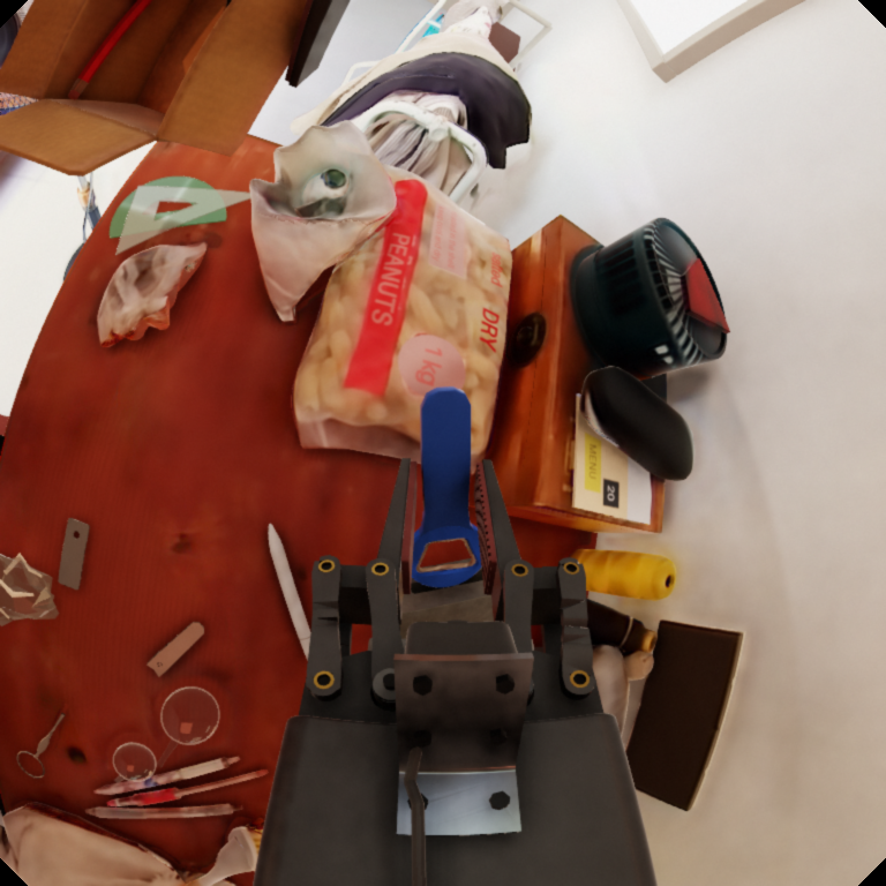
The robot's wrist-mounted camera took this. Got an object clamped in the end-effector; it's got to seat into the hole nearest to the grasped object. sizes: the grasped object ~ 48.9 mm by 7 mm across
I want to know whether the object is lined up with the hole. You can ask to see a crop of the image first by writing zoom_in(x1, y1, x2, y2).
zoom_in(250, 300, 650, 700)
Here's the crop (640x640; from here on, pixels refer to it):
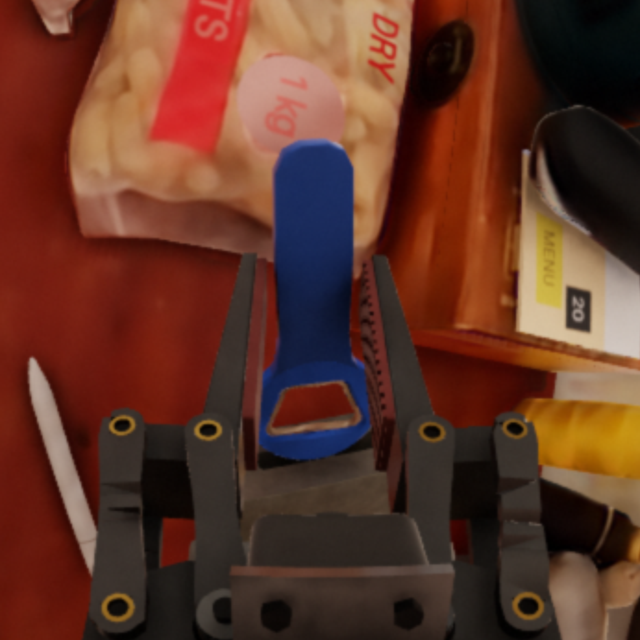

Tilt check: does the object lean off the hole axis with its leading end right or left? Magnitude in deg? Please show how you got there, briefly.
Leading end at (313, 454)
50 mm back along its center line: (313, 351)
If it were straight, that would be at (315, 349)
The difference has a component of 1.8 px left
At about 2.91 px/mm, that's 1.8 / 2.91 = 0.6 mm
Its rear end leans asin(0.6 / 50) = 1° that way, so its leading end points right
So: 1° right

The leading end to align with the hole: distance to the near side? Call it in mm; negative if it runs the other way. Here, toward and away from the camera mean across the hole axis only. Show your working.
Leading end at (313, 454), hole at (320, 450)
Gap along the axis ≈ 6.8 mm
Pushed straight in, it lands at (313, 467)
Its miss has a component of 17.1 px to the near side
Scale that way ≈ 1.7 px/mm
Offset = 17.1 / 1.7 = 10.1 mm
So: -10.1

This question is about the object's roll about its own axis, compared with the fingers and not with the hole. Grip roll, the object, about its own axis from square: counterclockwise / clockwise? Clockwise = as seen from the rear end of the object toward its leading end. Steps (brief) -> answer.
Across its leading end, its midline runs from (291, 457) to (334, 451)
Square in the fingers, that would run from (291, 455) to (335, 454)
So it's rolled about 10° counterclockwise
So: Counterclockwise

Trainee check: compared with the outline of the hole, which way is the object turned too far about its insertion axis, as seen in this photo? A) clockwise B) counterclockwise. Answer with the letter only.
A

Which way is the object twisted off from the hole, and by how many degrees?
Clockwise, 6°

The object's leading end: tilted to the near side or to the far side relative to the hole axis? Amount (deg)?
1° to the far side

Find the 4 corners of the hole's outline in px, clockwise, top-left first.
(254, 453), (375, 430), (384, 445), (260, 470)

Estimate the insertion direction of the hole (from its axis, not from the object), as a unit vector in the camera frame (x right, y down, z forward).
[-0.01, 0.91, 0.41]

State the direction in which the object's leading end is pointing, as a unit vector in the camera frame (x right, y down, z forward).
[0.00, 0.91, 0.42]

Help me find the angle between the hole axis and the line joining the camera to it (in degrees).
47

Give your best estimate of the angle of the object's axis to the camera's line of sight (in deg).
46

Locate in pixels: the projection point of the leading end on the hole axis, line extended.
(320, 437)
